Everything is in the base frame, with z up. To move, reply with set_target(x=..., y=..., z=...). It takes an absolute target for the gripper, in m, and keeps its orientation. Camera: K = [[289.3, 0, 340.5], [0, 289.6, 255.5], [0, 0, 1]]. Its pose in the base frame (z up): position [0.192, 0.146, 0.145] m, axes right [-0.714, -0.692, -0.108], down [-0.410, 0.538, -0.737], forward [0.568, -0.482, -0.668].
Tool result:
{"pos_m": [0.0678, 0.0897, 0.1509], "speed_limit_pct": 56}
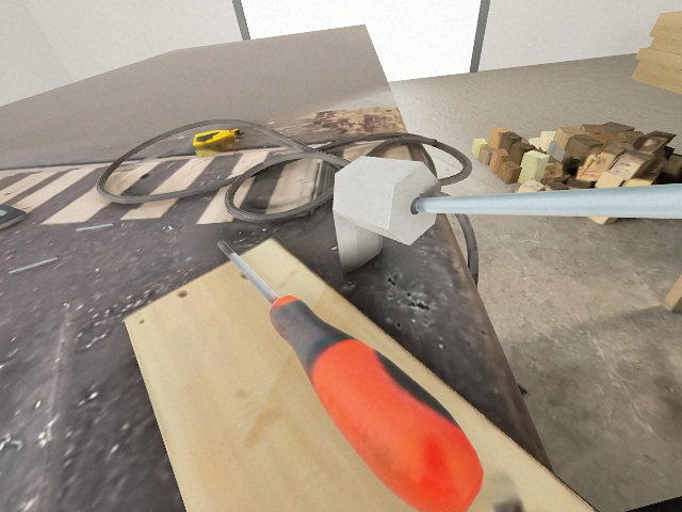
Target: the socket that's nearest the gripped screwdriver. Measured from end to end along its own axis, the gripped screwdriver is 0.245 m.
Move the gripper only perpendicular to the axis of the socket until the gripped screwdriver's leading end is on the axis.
set_target(x=0.0673, y=0.0884, z=0.1494)
